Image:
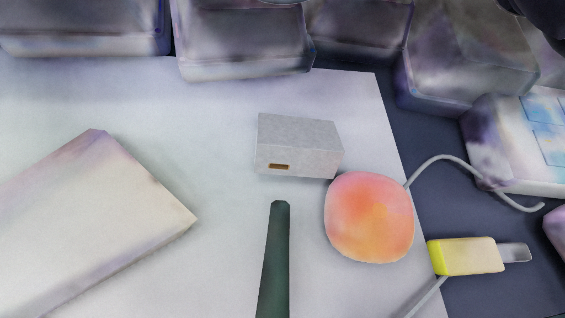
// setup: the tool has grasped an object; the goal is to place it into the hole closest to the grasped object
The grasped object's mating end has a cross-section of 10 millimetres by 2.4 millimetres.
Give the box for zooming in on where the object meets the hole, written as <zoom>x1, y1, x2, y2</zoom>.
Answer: <zoom>200, 140, 350, 290</zoom>
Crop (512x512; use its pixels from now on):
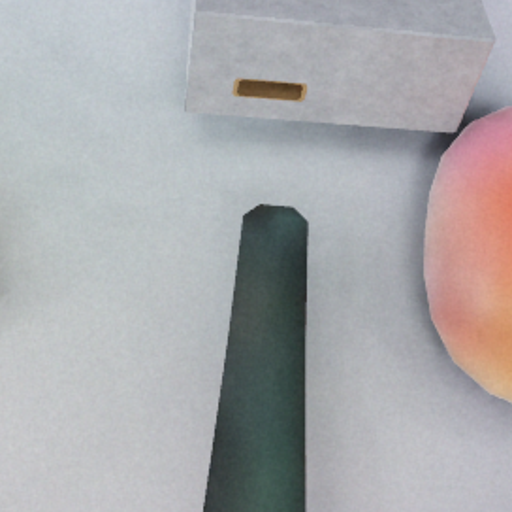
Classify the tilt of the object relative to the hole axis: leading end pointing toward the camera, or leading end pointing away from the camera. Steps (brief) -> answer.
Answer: If it were straight, the object would be seen about 52° from end-on
It's seen about 41° from end-on
Its tail end leans 52 - 41 = 11° toward the camera, so its leading end points away from the camera
Final answer: Away
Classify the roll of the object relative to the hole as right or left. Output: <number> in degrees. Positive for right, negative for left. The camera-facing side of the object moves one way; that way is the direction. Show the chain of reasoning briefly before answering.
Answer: Across its leading end, its midline runs from (249, 208) to (302, 213)
Matched to the hole, that would run from (249, 206) to (302, 214)
So it's rolled about 4° left
Final answer: -4
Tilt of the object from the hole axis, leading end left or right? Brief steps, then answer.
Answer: Leading end at (276, 210)
30 mm back along its center line: (264, 372)
If it were straight, that would be at (285, 399)
The difference has a component of 19.5 px left
At about 7.95 px/mm, that's 19.5 / 7.95 = 2.5 mm
Its tail end leans asin(2.5 / 30) = 5° that way, so its leading end points right
Final answer: Right
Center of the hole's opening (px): (270, 90)
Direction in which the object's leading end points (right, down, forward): [0.04, -0.51, 0.86]
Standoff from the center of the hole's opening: 27.4 mm
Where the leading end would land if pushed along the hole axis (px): (269, 89)
